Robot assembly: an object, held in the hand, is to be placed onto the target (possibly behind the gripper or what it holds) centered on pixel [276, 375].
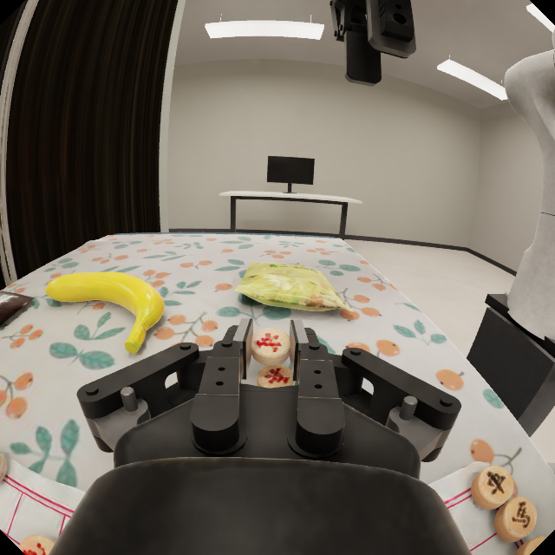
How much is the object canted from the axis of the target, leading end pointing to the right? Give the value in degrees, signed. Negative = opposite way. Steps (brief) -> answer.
Leading end at x=270, y=351
10 mm back along its center line: x=270, y=340
If it were straight, that would be at x=271, y=338
The difference has a component of 0.2 px to the left
At about 1.67 px/mm, that's 0.2 / 1.67 = 0.1 mm
Its back end leans asin(0.1 / 10) = 1° that way, so its leading end points to the right
So: 1
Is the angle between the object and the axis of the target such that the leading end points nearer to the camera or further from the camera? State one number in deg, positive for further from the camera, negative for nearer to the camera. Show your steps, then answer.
If it were straight, the object would be seen about 52° from end-on
It's seen about 42° from end-on
Its back end leans 52 - 42 = 10° nearer to the camera, so its leading end points further from the camera
So: 10
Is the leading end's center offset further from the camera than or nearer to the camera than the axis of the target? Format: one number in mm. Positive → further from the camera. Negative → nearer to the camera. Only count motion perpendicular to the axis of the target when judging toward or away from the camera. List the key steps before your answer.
Leading end at x=270, y=351, target at x=276, y=375
Gap along the axis ≈ 15.9 mm
Pushed straight on, it lands at x=269, y=370
Its miss has a component of 5.0 px further from the camera
Scale that way ≈ 1.02 px/mm
Offset = 5.0 / 1.02 = 4.9 mm
So: 4.9
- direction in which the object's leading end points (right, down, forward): [-0.03, 0.85, 0.52]
